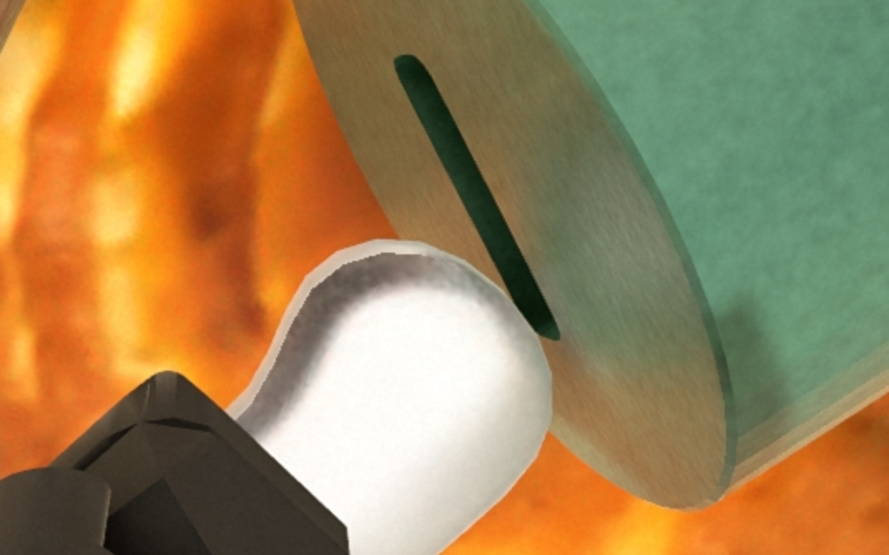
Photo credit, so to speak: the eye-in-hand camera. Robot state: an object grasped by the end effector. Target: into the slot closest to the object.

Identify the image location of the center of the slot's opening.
[478, 202]
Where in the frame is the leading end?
[513, 303]
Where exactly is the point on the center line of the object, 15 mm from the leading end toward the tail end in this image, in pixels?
[423, 377]
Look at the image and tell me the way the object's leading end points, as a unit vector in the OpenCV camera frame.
[0.74, -0.62, -0.26]
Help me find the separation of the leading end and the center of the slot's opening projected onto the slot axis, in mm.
3
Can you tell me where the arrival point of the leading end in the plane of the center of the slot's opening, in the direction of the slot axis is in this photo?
[531, 292]
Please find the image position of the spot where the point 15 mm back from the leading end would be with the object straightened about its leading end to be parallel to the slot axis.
[417, 366]
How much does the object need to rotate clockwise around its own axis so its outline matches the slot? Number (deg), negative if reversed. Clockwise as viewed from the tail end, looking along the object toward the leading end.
+1
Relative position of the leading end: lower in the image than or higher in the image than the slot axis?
Lower
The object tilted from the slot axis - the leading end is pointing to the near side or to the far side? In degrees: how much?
15° to the near side
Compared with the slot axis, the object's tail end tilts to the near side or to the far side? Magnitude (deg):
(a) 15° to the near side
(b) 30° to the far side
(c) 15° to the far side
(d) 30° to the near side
c
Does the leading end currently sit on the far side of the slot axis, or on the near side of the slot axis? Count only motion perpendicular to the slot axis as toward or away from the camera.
Far side
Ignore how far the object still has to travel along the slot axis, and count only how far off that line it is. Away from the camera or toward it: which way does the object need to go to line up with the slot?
toward
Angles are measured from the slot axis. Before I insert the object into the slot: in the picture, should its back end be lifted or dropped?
Lifted
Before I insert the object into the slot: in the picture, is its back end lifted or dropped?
Dropped
